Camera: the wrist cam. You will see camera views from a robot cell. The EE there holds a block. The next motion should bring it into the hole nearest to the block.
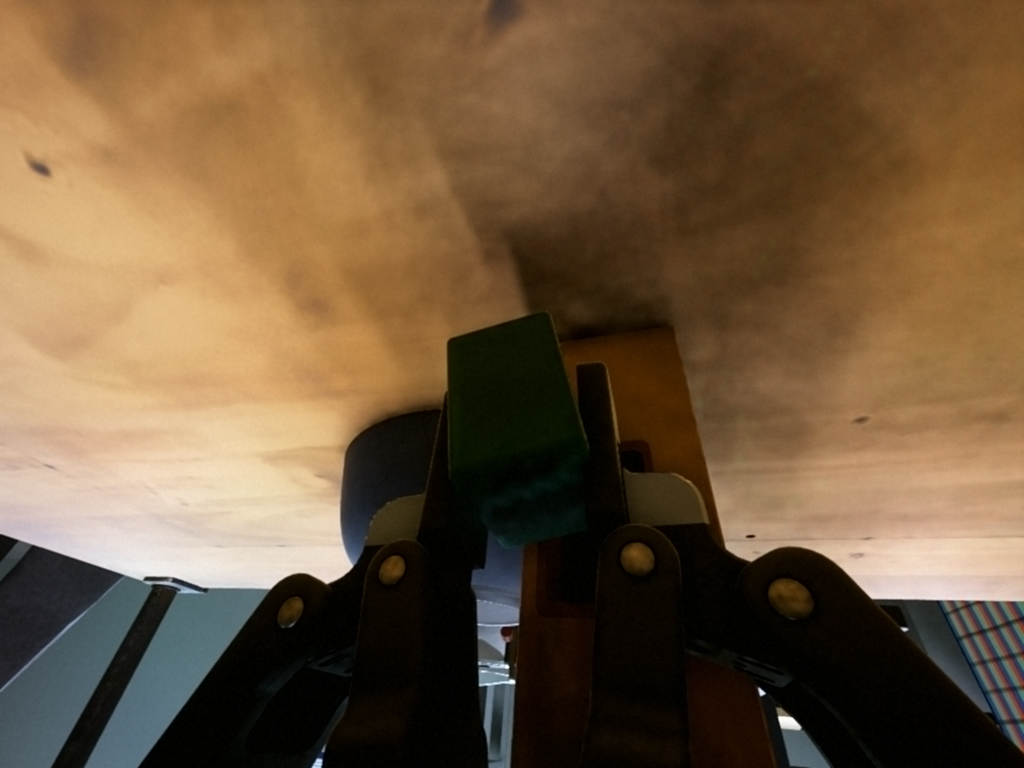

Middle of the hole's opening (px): (597, 519)
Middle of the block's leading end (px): (541, 468)
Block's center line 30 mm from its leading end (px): (511, 399)
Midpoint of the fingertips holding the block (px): (532, 398)
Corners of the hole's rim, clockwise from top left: (548, 456), (642, 449), (662, 603), (544, 602)
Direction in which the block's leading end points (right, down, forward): [0.27, 0.63, 0.73]
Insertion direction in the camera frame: [0.28, 0.62, 0.73]
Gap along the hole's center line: 13.0 mm
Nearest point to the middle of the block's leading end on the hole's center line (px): (589, 498)
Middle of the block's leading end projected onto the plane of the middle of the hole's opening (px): (552, 490)
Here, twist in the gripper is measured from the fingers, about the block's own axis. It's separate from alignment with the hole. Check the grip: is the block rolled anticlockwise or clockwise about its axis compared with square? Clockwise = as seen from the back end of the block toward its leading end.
Anticlockwise
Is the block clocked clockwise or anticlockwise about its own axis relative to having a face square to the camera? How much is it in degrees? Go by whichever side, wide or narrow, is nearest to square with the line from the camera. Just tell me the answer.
Clockwise, 11 degrees
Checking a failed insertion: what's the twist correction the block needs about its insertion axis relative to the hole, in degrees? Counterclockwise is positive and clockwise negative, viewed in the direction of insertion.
-12°
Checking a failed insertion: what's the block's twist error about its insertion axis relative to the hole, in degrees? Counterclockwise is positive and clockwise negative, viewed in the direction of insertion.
12°
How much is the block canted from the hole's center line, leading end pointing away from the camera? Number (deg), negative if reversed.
0
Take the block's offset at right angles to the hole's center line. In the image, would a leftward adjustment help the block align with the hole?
No
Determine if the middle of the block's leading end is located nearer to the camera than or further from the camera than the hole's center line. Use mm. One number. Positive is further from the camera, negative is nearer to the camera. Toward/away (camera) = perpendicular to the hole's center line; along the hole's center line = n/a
13.0
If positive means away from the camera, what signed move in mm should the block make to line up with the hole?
-13.0 mm
